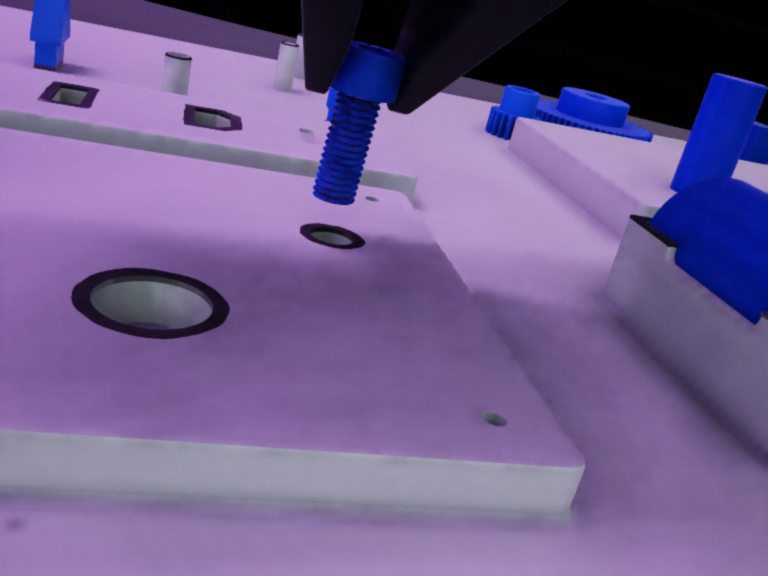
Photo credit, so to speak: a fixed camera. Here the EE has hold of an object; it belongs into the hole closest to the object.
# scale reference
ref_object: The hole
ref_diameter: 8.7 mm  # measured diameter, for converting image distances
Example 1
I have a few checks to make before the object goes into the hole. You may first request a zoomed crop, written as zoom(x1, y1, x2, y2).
zoom(170, 30, 460, 320)
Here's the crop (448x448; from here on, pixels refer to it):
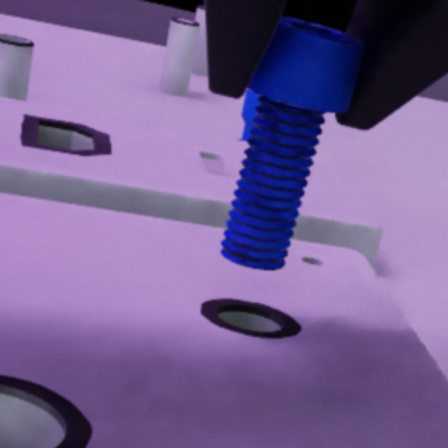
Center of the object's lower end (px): (251, 258)
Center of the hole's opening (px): (250, 318)
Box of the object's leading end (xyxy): [219, 246, 284, 270]
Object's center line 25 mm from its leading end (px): (300, 54)
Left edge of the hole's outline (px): (216, 310)
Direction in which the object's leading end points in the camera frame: [-0.25, 0.90, 0.37]
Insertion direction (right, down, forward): [-0.22, 0.90, 0.38]
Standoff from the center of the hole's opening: 9 mm
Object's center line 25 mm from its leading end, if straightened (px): (294, 53)
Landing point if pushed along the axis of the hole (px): (238, 322)
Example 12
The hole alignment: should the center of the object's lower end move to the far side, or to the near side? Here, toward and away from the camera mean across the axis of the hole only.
Far side
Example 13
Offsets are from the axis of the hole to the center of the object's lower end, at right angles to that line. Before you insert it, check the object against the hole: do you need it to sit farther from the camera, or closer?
Farther
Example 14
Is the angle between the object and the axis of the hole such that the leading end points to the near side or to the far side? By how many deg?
Near side, 1 degree
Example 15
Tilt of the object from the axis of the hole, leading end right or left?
Left
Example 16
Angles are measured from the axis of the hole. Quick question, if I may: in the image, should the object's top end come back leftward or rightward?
It should come back 2° leftward.
